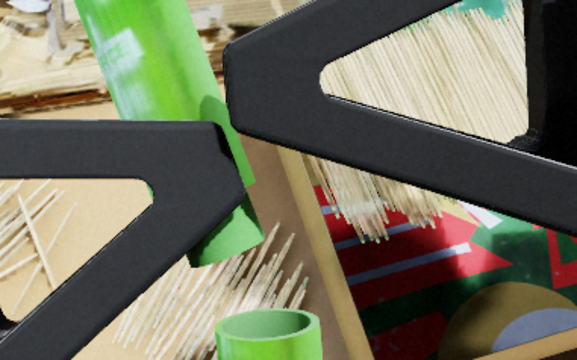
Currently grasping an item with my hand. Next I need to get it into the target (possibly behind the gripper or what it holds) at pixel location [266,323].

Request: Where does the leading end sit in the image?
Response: (228, 252)
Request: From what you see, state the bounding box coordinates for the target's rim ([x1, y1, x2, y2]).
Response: [222, 310, 310, 338]
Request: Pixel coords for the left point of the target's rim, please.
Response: (221, 327)
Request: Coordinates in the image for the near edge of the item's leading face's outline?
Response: (227, 258)
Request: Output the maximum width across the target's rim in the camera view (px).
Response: 88 px
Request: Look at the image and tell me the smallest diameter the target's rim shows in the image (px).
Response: 27 px
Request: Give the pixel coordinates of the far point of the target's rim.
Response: (264, 311)
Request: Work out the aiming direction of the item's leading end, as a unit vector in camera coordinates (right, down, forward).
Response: [0.37, 0.93, 0.01]
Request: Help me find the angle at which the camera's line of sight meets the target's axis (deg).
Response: 73°
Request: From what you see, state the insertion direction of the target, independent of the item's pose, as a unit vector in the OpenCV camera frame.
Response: [0.11, 0.99, 0.11]
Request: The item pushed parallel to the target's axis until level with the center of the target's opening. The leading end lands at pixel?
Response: (235, 320)
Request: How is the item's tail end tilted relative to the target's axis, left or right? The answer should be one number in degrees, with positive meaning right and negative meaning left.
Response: -16
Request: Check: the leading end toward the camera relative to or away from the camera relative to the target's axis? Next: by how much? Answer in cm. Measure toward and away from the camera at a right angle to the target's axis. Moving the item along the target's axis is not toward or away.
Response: Away, 0.35 cm
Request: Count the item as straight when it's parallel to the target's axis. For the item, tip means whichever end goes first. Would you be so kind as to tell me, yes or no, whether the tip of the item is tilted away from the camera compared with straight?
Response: No
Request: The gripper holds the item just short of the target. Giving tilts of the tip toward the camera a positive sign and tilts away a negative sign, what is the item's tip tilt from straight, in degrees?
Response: +5°
